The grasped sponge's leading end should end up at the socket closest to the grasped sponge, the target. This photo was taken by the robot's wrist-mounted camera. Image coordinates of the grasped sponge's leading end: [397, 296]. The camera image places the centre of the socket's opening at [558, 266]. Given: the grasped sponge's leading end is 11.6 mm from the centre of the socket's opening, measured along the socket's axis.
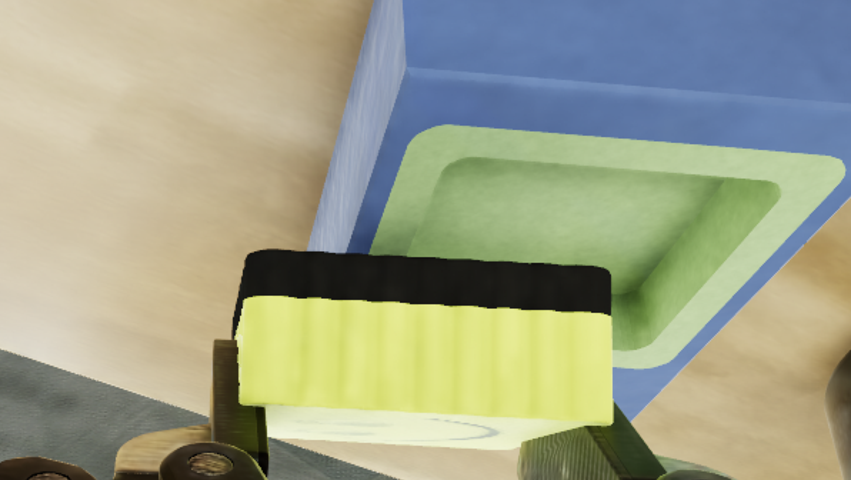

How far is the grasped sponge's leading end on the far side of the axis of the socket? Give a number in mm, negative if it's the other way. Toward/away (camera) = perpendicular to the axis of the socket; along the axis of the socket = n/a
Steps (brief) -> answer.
Leading end at [397, 296], socket at [558, 266]
Gap along the axis ≈ 11.6 mm
Pushed straight in, it lands at [394, 236]
Its miss has a component of 47.8 px closer to the camera
Scale that way ≈ 3.41 px/mm
Offset = 47.8 / 3.41 = 14.0 mm
Answer: -14.0
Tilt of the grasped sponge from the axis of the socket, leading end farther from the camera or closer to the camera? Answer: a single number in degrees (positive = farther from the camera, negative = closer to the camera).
-19
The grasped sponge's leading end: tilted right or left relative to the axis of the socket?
Right
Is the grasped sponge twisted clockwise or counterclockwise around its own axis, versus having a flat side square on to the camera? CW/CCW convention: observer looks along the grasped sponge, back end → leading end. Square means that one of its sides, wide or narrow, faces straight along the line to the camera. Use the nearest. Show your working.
Across its leading end, its midline runs from [237, 287] to [557, 304]
Square to the camera, that would run from [239, 294] to [565, 297]
So it's rolled about 11° clockwise
Answer: Clockwise
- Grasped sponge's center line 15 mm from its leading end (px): [395, 389]
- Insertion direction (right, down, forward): [0.06, -0.87, 0.50]
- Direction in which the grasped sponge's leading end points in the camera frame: [0.06, -0.98, 0.17]
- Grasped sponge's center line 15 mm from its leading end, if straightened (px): [401, 379]
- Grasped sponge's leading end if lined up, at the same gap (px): [567, 325]
